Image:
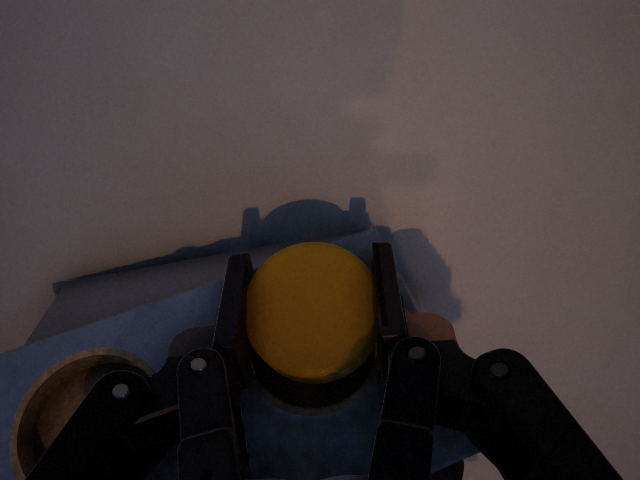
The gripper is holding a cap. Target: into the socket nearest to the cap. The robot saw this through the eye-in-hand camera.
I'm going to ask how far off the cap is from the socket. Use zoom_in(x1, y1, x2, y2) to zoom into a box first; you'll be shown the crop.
zoom_in(170, 120, 460, 410)
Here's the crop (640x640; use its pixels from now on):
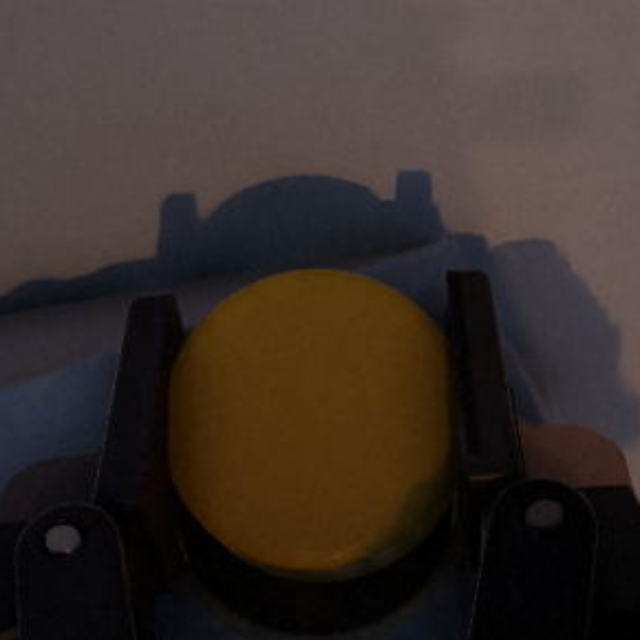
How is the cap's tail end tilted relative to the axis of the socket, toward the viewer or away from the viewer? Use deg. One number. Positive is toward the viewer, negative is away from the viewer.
5
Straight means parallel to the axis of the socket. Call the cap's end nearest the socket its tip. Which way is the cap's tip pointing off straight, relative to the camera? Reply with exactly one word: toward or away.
away
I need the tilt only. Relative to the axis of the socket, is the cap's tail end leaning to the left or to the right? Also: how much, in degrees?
left, 4°
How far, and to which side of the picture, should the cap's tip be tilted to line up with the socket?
4° to the left
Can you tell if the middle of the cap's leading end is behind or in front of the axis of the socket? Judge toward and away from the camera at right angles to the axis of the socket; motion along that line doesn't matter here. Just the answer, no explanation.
behind
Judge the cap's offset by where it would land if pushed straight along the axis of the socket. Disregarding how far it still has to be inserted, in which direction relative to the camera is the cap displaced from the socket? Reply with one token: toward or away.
away
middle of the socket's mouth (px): [314, 487]
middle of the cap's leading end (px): [322, 437]
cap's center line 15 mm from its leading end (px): [313, 410]
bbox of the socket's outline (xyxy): [171, 356, 457, 635]
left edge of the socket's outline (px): [171, 496]
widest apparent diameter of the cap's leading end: 283 px
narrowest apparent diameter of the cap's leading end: 274 px
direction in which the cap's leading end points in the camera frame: [0.08, 0.39, 0.92]
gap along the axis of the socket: 5 mm
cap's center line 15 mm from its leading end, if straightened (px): [320, 400]
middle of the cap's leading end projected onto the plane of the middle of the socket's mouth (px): [322, 448]
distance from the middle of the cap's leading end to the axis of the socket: 6 mm
